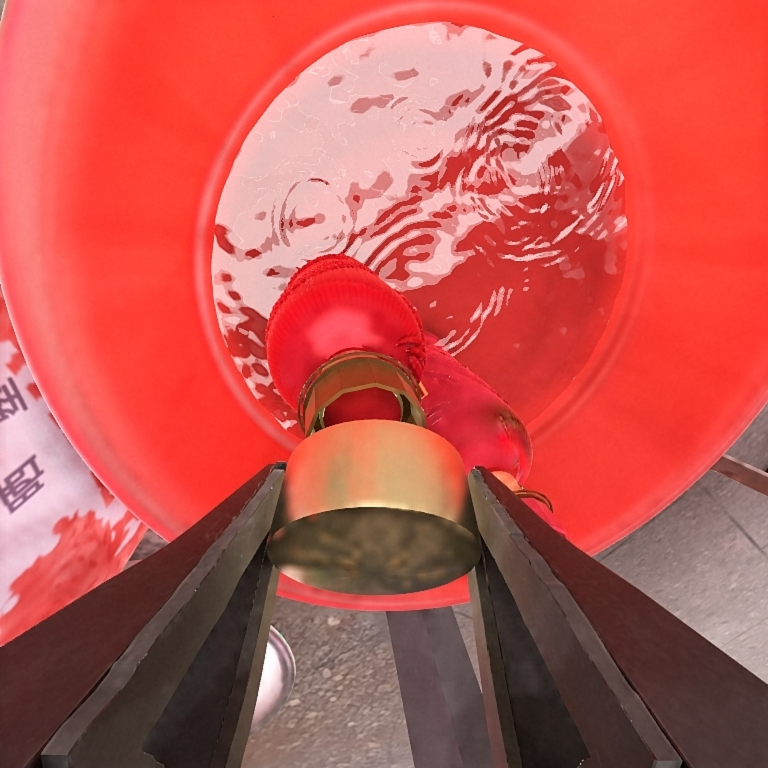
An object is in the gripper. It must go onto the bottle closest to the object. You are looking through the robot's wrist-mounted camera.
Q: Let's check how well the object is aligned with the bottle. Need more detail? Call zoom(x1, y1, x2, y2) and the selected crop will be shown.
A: zoom(190, 310, 570, 690)
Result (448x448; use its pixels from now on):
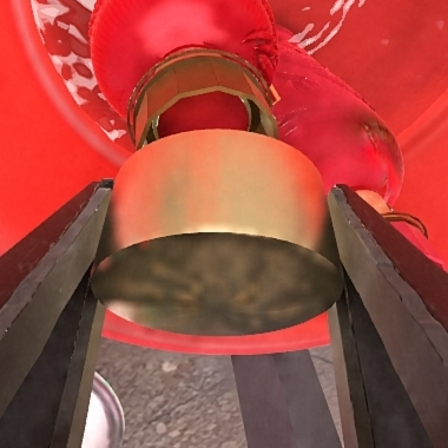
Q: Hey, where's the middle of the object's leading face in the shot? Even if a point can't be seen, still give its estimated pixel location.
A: [219, 196]
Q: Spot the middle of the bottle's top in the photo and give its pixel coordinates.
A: [210, 151]
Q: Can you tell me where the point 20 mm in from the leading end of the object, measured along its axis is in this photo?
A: [217, 284]
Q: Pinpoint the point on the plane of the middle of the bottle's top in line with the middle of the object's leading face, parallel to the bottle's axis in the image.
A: [205, 136]
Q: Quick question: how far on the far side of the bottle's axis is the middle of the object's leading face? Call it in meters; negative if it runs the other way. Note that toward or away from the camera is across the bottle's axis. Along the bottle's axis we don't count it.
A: -0.0056
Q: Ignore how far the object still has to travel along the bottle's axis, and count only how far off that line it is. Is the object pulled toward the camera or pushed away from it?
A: pulled
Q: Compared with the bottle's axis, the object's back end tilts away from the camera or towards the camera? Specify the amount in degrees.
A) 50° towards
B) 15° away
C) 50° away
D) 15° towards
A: B
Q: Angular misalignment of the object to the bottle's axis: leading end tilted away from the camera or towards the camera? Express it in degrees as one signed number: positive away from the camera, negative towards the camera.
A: -15
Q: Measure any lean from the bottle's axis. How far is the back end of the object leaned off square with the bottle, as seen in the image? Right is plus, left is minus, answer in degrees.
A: -13°
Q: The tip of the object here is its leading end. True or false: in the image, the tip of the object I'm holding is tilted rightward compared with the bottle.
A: True
